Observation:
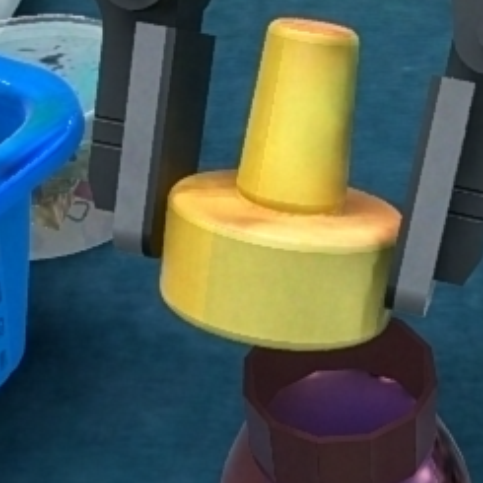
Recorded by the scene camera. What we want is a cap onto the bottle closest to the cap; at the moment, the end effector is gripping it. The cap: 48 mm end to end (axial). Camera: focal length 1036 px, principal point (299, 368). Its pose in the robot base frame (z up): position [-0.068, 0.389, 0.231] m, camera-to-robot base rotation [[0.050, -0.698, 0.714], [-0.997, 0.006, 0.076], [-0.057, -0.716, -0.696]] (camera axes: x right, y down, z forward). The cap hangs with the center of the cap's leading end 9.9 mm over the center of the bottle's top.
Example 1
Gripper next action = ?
Swing the cap's upper end 12° left and 19° towards the camera, pivoting on its lower end. Move the cap 11 mm right and 7 mm towards the camera. Then push it straight on.

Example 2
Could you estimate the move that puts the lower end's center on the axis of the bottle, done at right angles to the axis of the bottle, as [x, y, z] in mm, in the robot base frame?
[-6.3, -11.2, 0.0]

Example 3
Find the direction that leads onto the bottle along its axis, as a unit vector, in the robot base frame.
[0.00, 0.00, -1.00]

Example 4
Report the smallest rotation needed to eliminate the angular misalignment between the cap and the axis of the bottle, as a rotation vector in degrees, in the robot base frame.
[-11, -20, 0]

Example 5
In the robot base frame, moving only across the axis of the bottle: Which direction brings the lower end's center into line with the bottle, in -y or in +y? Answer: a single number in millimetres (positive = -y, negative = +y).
+11
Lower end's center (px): (274, 305)
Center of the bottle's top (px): (338, 369)
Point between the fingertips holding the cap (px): (282, 242)
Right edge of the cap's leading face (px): (387, 319)
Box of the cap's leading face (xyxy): [159, 265, 388, 354]
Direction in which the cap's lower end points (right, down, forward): [-0.14, 0.90, 0.41]
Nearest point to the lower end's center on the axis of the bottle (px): (337, 328)
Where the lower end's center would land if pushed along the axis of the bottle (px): (278, 346)
